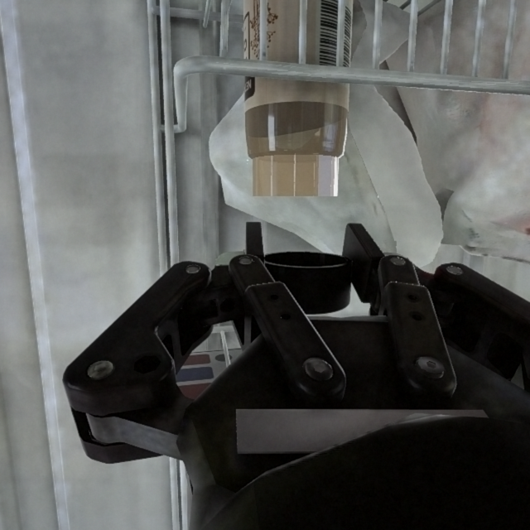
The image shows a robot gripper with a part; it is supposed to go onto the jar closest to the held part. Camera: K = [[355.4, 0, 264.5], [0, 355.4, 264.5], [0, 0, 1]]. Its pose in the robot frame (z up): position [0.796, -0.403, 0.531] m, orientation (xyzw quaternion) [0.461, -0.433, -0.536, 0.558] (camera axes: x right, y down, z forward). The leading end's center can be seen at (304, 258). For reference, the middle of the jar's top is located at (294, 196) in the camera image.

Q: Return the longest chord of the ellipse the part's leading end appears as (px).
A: 95
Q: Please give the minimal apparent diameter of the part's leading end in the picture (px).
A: 16
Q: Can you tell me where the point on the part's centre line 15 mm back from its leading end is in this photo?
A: (303, 289)
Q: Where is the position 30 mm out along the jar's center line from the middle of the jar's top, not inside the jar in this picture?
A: (292, 261)
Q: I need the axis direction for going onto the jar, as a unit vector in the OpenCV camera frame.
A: [0.01, -0.98, -0.20]
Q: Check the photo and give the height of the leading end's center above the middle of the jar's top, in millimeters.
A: 28
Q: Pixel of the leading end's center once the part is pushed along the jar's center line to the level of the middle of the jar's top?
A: (306, 196)
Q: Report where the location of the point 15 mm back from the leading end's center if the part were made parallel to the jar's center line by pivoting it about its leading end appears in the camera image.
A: (303, 289)
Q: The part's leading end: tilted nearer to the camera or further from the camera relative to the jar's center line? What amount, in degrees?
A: 0.3 degrees further
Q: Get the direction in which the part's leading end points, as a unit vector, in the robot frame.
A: [-0.01, 0.00, -1.00]
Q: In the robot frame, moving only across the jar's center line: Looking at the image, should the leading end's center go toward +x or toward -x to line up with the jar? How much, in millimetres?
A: Hard to tell from this view: somewhere between 13 mm -x and 1 mm +x. A closer look or another angle would help.
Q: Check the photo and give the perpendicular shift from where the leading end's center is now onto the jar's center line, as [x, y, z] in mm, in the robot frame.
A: [-1.7, 5.2, 0.0]
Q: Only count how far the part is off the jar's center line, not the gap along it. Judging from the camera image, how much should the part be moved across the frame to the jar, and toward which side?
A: 5 mm toward the left
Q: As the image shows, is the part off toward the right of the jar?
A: Yes
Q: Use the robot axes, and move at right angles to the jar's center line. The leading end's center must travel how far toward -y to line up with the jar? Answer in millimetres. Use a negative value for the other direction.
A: -5
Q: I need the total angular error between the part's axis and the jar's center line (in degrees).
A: 0.4
